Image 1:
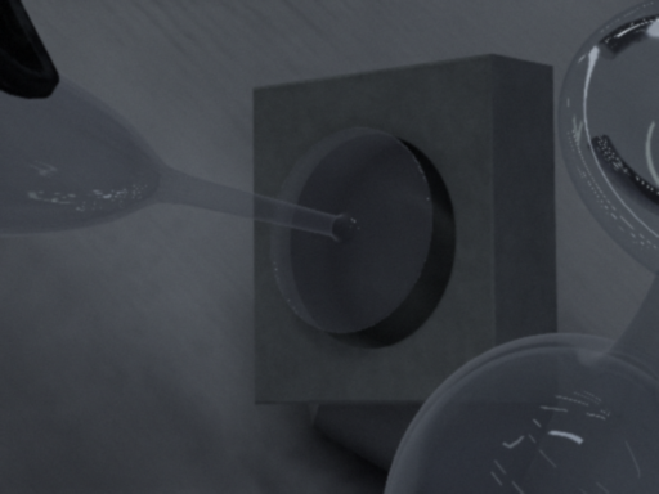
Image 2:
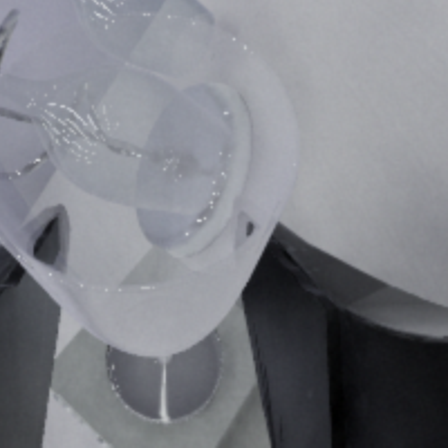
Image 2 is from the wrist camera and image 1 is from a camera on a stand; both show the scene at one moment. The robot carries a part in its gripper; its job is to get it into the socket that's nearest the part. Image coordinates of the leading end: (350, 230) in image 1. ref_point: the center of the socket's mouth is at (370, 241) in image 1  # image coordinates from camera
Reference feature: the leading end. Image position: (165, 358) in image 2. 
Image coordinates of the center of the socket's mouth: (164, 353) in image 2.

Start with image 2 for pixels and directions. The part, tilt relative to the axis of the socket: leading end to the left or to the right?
right
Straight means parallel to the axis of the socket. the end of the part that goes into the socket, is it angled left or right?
right
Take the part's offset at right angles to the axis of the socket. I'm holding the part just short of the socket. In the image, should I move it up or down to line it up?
up
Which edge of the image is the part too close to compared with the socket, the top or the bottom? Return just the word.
bottom
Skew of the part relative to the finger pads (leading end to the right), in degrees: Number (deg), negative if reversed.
+2
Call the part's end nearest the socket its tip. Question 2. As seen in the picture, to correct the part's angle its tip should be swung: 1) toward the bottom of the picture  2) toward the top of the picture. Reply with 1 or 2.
1
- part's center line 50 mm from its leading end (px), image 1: (228, 200)
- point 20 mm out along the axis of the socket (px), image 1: (322, 237)
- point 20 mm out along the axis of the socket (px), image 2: (166, 342)
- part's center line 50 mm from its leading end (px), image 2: (162, 335)
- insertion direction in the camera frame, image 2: [-0.06, 0.61, 0.79]
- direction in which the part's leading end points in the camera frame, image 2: [0.02, 0.56, 0.83]
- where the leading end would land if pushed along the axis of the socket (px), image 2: (164, 361)
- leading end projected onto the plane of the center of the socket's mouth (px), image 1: (363, 231)
